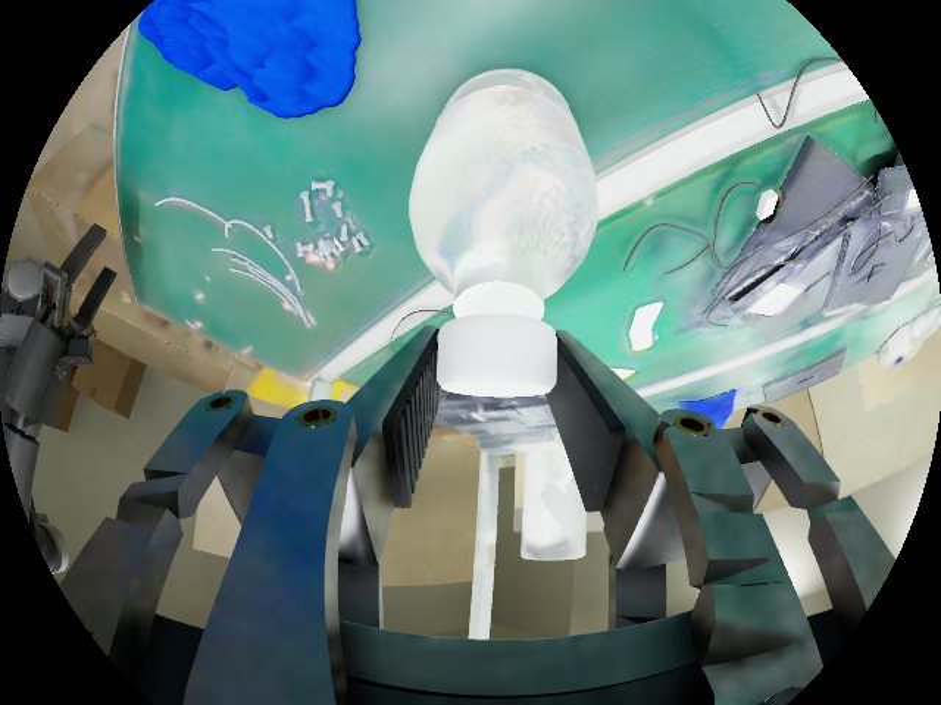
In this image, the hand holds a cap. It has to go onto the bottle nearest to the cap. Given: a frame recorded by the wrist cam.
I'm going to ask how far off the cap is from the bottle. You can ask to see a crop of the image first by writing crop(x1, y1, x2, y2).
crop(390, 240, 600, 450)
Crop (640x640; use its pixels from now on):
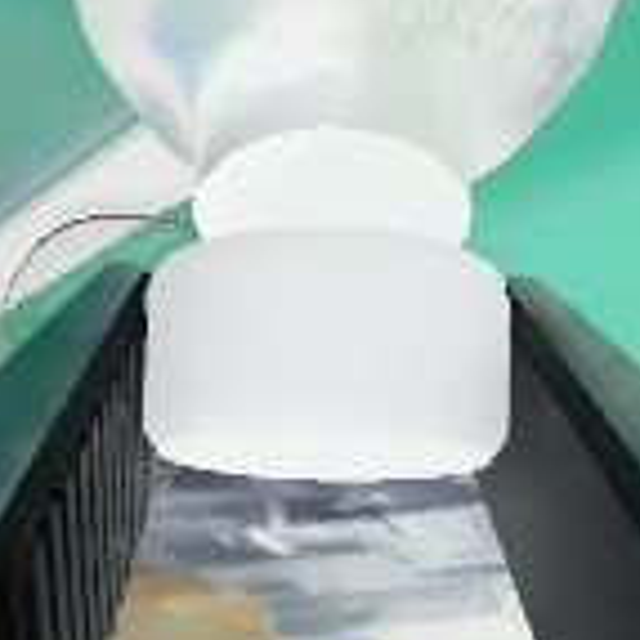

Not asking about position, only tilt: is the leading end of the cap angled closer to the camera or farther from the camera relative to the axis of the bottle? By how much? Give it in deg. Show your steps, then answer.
If it were straight, the cap would be seen about 57° from end-on
It's seen about 72° from end-on
Its tail end leans 72 - 57 = 15° farther from the camera, so its leading end points closer to the camera
So: 15 degrees closer

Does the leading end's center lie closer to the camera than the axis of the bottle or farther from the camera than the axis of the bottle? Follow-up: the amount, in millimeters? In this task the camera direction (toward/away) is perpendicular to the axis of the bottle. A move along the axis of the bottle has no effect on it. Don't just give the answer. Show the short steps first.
Leading end at (328, 290), bottle at (332, 219)
Gap along the axis ≈ 10.8 mm
Pushed straight on, it lands at (329, 204)
Its miss has a component of 15.0 px closer to the camera
Scale that way ≈ 5.63 px/mm
Offset = 15.0 / 5.63 = 2.7 mm
So: 2.7 mm closer

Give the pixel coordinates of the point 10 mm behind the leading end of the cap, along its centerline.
(326, 388)

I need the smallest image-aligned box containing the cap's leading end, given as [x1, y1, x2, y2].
[149, 224, 505, 337]

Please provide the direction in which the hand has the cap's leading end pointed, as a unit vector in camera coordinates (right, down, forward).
[0.04, -0.97, 0.25]

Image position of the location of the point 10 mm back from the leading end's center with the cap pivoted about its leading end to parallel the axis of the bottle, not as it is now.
(326, 379)
